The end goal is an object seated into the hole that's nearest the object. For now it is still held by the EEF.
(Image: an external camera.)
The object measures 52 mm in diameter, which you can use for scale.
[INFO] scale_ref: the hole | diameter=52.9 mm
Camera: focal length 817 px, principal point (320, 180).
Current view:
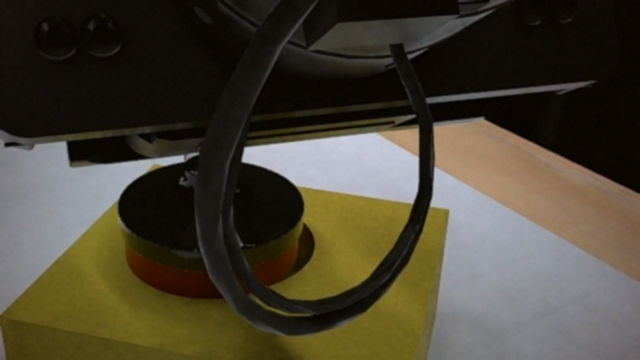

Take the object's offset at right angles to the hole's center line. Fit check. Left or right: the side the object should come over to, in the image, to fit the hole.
Right
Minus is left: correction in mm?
4 mm
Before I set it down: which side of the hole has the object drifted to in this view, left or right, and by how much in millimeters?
Left, 4 millimeters
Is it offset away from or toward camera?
Toward
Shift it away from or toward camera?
Away
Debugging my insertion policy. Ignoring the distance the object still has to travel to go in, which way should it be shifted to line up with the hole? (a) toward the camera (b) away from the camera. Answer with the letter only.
b
